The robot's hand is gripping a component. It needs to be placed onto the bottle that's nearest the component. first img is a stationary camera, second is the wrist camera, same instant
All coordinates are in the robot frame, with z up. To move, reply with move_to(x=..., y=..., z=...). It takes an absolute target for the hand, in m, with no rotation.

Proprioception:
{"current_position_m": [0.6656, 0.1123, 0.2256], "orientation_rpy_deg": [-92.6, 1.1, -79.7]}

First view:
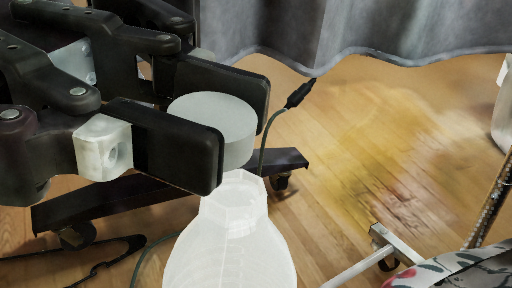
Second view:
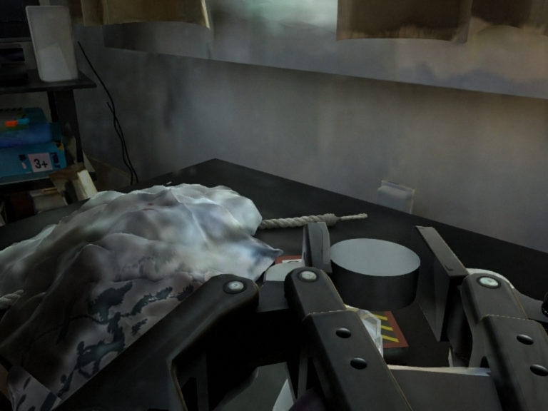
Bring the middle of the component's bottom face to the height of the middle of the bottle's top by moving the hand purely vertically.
move_to(x=0.6656, y=0.1123, z=0.2052)
